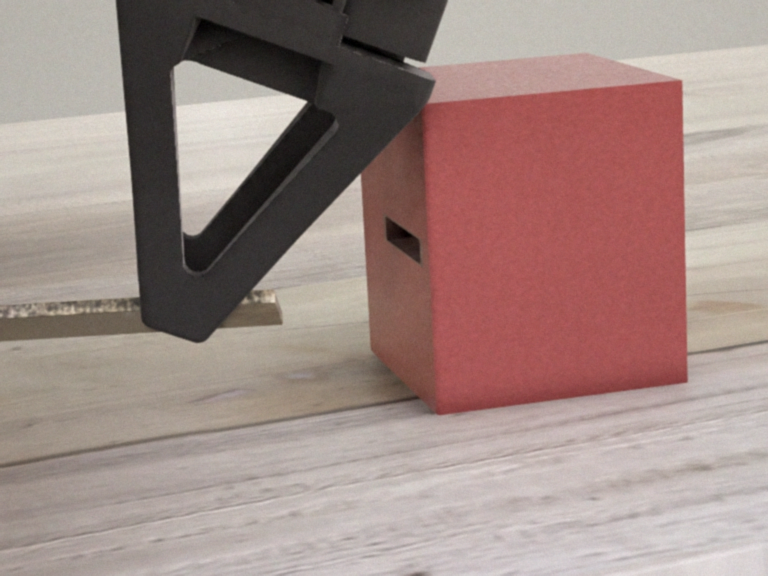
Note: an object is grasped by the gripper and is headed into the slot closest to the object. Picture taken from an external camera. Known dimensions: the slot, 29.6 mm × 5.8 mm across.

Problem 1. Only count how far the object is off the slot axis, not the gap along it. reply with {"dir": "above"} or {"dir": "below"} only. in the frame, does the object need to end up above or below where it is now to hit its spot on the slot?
{"dir": "above"}

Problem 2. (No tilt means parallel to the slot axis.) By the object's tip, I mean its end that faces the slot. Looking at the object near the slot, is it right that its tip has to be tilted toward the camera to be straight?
No

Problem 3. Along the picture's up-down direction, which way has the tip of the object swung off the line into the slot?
Downward

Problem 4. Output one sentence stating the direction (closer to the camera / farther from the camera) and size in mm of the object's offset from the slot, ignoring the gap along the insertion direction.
The object is 3.2 mm closer to the camera.

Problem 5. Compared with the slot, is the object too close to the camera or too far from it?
Too close
